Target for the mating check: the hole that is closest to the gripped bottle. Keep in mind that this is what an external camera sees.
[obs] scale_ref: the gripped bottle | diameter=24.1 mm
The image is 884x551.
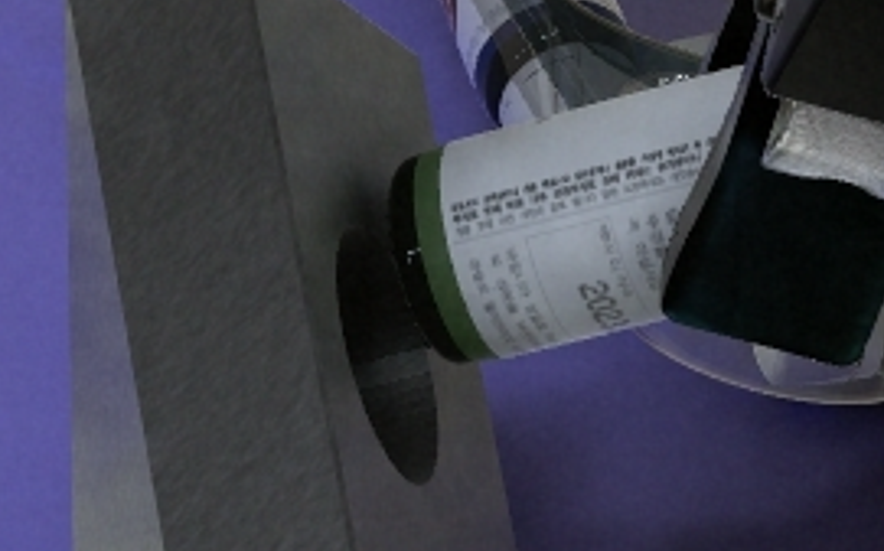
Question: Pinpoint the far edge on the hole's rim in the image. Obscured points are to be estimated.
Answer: (424, 343)
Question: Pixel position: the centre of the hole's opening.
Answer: (388, 354)
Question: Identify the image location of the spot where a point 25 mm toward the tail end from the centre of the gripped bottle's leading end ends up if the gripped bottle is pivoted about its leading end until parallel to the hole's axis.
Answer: (638, 204)
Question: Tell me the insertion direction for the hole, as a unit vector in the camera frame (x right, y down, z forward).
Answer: [-0.92, 0.26, 0.30]
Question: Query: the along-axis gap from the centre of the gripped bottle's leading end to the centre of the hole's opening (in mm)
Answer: 2 mm
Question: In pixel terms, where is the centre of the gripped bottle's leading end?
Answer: (420, 264)
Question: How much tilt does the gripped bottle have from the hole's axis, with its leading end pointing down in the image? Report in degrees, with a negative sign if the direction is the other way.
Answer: -1.1
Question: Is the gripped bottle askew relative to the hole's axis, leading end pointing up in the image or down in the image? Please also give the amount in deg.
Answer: up, 1.1 degrees
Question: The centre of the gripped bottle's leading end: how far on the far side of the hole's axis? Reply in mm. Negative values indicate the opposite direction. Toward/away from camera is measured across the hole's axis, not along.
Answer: +14
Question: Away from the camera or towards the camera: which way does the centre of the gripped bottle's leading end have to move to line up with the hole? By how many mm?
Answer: towards, 14 mm
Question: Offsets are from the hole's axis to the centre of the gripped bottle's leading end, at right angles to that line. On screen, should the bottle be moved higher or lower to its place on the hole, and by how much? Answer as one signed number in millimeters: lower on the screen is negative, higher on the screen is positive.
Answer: -8 mm
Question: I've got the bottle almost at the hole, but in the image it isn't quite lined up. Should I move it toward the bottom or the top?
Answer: bottom
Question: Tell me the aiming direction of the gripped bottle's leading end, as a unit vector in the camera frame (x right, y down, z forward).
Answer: [-0.92, 0.24, 0.31]
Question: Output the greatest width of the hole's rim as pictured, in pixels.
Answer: 270 px
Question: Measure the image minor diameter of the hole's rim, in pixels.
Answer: 77 px
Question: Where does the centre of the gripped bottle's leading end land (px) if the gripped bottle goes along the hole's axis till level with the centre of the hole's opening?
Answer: (404, 268)
